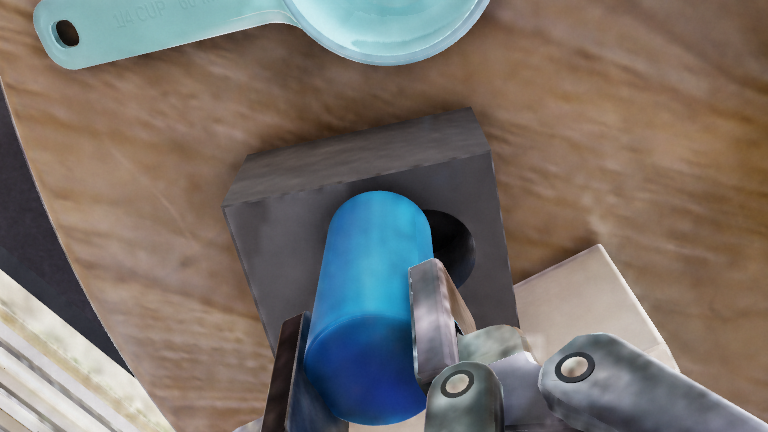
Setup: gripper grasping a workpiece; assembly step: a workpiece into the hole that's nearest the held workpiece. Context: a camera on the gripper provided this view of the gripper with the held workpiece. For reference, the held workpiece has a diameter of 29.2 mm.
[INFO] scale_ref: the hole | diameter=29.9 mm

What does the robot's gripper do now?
Shift the workpiece 13 mm to the right and 8 mm away from the viewer. Then slide it straight in.
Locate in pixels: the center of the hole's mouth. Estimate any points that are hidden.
(424, 256)
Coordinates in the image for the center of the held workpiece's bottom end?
(379, 236)
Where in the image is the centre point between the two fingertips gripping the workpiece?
(379, 320)
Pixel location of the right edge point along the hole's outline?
(476, 252)
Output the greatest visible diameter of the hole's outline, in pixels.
103
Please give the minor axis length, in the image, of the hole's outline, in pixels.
90
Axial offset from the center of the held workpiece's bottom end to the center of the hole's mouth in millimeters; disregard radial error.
2 mm
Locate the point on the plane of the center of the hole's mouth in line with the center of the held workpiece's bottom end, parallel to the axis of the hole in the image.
(379, 233)
